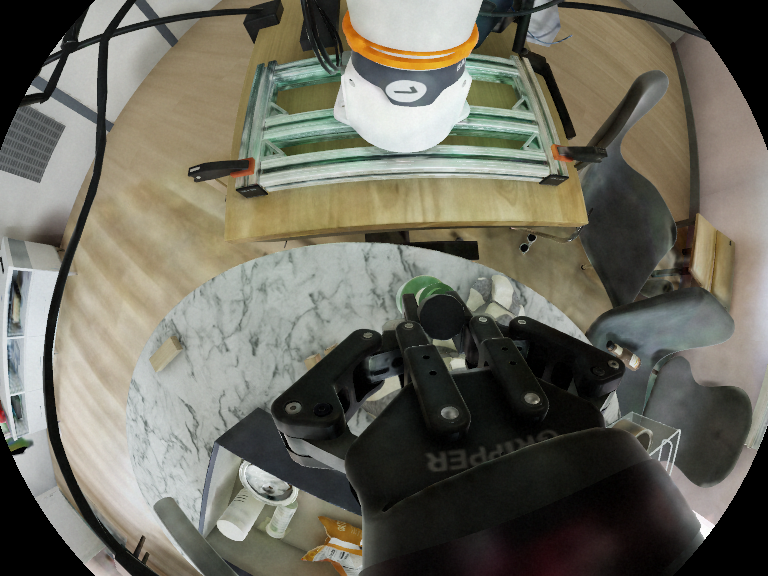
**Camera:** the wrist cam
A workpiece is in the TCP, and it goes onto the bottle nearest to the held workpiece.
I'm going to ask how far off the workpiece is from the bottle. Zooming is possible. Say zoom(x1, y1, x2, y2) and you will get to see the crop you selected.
zoom(360, 270, 460, 370)
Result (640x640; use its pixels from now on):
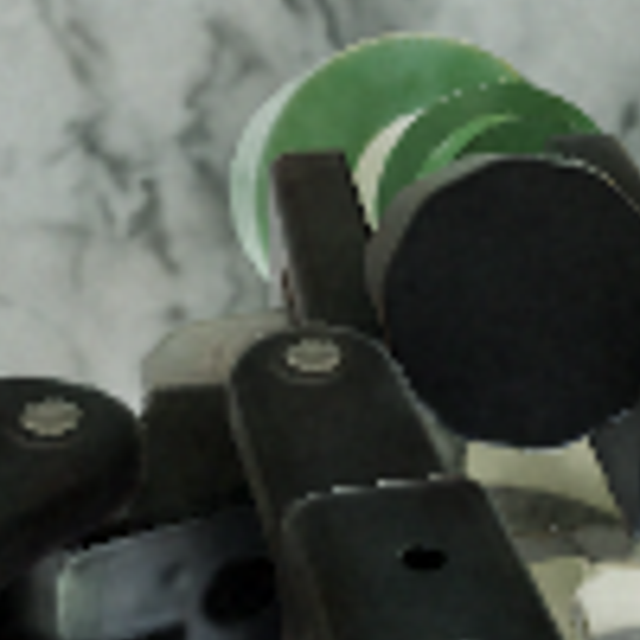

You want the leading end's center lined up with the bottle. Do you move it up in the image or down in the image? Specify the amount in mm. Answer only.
5.2 mm up

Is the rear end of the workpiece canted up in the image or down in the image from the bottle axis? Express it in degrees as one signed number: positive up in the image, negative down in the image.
-1
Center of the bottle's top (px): [533, 217]
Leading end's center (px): [492, 292]
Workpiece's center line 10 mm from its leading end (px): [516, 302]
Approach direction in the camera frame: [0.01, 0.03, 1.00]
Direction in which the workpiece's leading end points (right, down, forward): [0.00, 0.02, 1.00]

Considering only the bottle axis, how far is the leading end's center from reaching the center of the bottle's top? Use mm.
Unclear from nearly end-on: probably 23 to 41 mm. A side view would settle it.
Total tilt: 1°
